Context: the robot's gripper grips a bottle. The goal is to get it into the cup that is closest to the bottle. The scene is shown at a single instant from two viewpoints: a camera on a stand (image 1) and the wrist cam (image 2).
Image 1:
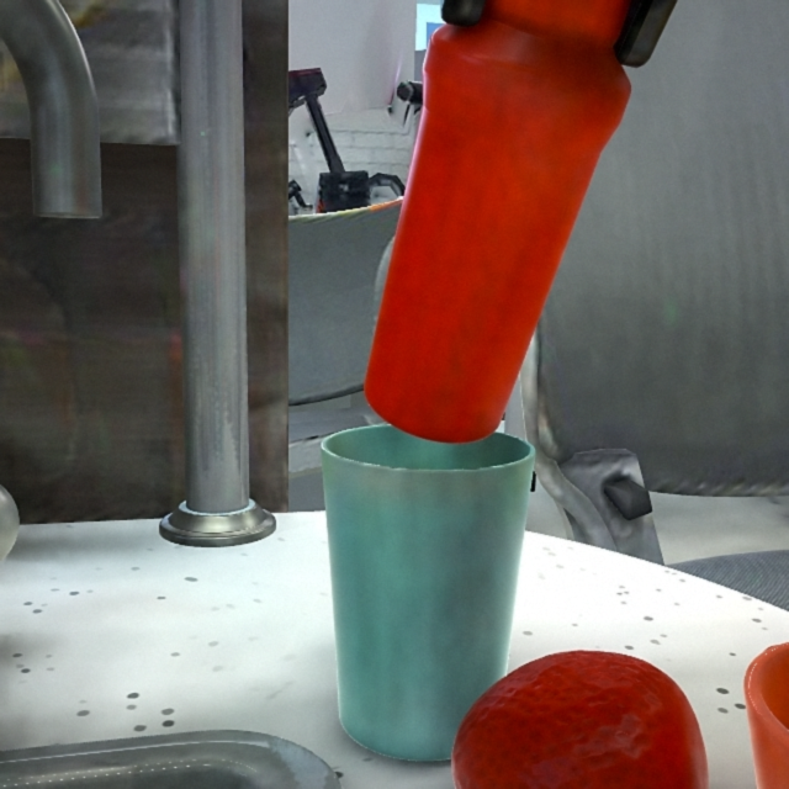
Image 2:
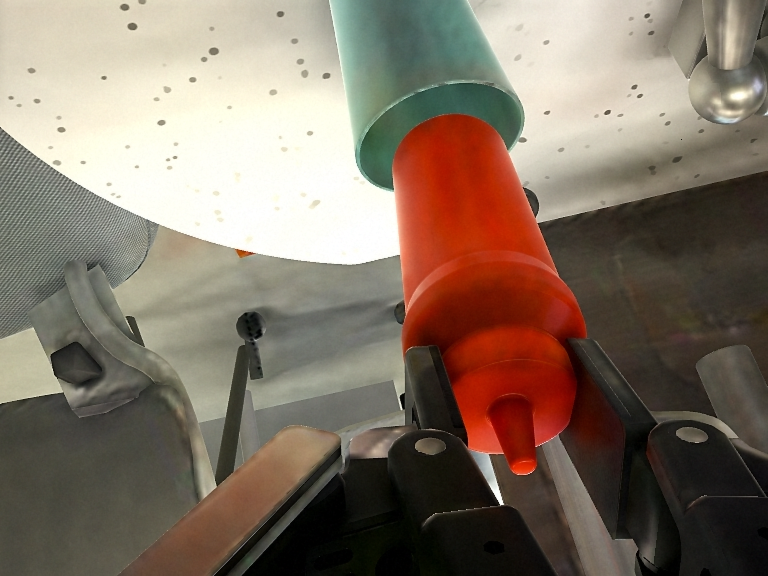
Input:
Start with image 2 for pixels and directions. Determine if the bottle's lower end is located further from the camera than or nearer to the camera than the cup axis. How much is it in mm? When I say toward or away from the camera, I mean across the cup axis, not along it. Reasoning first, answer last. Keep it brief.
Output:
Image 2: leading end at (449, 163), cup at (440, 142)
Image 1: leading end at (431, 406), cup at (427, 444)
Let g be the gap along the axis, d the offset away from image 2's camera, and s the offset to the right in image 2
s ≈ 0.4 mm
In image 2 it looks 6.1 mm out along the axis: 0.81 g + 0.59 d = 6.1
In image 1 it looks 8.4 mm out along the axis: 0.98 g + 0.19 d - 0.1 s = 8.4
Solving: g = 9.0 mm, d = -2.0 mm
=> 2.0 mm nearer
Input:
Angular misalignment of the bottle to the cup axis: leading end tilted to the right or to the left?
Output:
right
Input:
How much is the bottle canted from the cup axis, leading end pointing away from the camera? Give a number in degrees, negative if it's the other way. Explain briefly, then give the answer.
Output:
If it were straight, the bottle would be seen about 55° from end-on
It's seen about 32° from end-on
Its rear end leans 55 - 32 = 23° nearer to the camera, so its leading end points further from the camera
=> 23
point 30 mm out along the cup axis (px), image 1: (431, 311)
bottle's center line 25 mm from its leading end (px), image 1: (460, 305)
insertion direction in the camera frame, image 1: [-0.02, 0.99, 0.16]
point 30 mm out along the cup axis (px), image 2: (470, 231)
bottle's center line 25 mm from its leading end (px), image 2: (462, 215)
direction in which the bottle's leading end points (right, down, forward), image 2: [-0.07, -0.63, 0.78]
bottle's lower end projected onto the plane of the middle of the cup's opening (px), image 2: (440, 137)
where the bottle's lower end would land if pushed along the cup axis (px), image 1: (430, 446)
